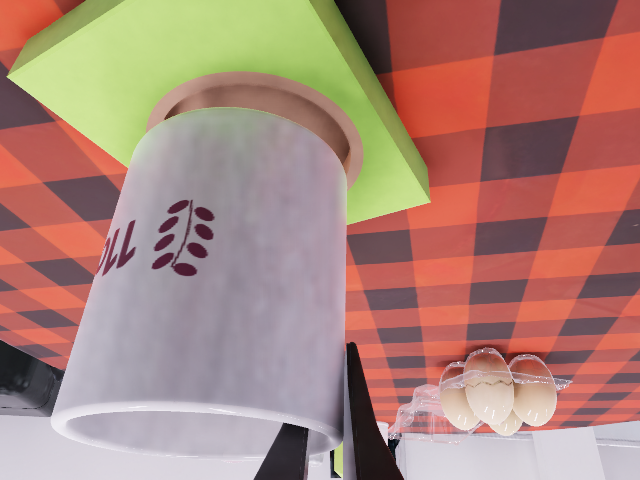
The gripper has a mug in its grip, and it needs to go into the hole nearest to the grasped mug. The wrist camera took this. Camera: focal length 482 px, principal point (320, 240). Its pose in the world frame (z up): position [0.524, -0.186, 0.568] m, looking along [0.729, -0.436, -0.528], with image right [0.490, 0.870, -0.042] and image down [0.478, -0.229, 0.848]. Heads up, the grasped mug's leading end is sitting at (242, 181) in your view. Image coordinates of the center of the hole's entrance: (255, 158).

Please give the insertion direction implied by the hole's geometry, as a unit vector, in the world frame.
[0.00, 0.00, -1.00]

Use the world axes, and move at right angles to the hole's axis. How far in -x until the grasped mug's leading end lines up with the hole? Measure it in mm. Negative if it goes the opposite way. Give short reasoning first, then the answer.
Move right ≈ 4.3 mm, along [0.67, 0.74, 0.00]
Move away from the camera ≈ 14.4 mm, along [0.74, -0.67, 0.00]
x: 4.3 × 0.67 + 14.4 × 0.74 = 13.5 mm
So: -13.5

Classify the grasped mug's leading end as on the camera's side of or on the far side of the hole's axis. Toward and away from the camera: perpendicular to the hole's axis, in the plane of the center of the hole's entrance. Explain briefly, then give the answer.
Leading end at (242, 181), hole at (255, 158)
Gap along the axis ≈ 25.3 mm
Pushed straight in, it lands at (249, 134)
Its miss has a component of 22.2 px towards the camera
Scale that way ≈ 1.55 px/mm
Offset = 22.2 / 1.55 = 14.3 mm
So: Camera's side

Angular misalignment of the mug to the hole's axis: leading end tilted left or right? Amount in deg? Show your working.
Leading end at (242, 181)
50 mm back along its center line: (226, 295)
If it were straight, that would be at (223, 295)
The difference has a component of 3.0 px right
At about 2.97 px/mm, that's 3.0 / 2.97 = 1.0 mm
Its back end leans asin(1.0 / 50) = 1° that way, so its leading end points left
So: 1° left

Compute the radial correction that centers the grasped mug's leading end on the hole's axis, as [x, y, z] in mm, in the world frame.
[13.5, -6.5, 0.0]
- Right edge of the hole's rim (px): (347, 174)
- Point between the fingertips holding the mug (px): (332, 352)
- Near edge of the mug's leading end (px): (252, 104)
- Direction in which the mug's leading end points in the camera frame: [0.02, -0.85, 0.53]
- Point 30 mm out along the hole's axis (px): (247, 212)
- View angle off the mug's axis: 52°
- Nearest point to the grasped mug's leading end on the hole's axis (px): (249, 203)
